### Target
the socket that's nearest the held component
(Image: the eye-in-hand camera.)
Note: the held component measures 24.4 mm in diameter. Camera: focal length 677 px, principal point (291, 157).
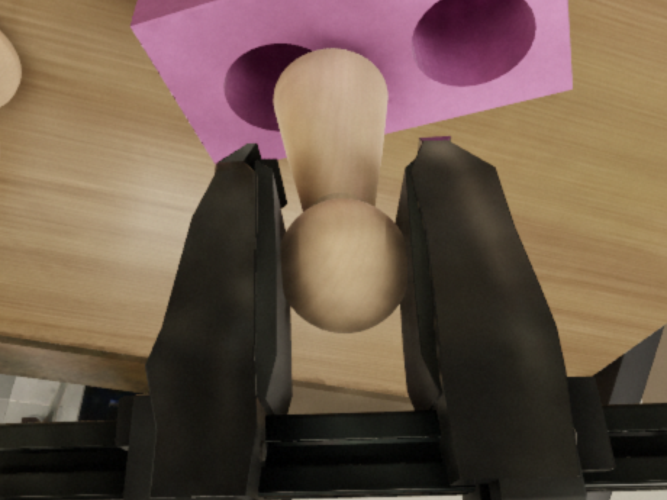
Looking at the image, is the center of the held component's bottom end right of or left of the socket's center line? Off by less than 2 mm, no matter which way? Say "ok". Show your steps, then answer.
Leading end at (330, 99), socket at (281, 90)
Gap along the axis ≈ 4.7 mm
Pushed straight in, it lands at (329, 85)
Its miss has a component of 48.5 px right
Scale that way ≈ 4.56 px/mm
Offset = 48.5 / 4.56 = 10.6 mm
=> Right
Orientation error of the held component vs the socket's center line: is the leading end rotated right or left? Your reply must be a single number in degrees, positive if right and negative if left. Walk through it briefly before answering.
Leading end at (330, 99)
50 mm back along its center line: (343, 264)
If it were straight, that would be at (343, 302)
The difference has a component of 0.8 px left
At about 6.32 px/mm, that's 0.8 / 6.32 = 0.1 mm
Its tail end leans asin(0.1 / 50) = 0° that way
=> 0
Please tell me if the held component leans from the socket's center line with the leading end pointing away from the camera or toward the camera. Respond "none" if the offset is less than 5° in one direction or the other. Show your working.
If it were straight, the held component would be seen about 41° from end-on
It's seen about 31° from end-on
Its tail end leans 41 - 31 = 10° toward the camera, so its leading end points away from the camera
=> Away
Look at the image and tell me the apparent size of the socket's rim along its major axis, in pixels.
114 px
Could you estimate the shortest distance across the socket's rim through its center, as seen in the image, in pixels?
87 px
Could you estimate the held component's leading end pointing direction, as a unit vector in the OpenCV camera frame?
[0.01, -0.58, 0.82]
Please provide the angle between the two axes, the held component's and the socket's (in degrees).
11°
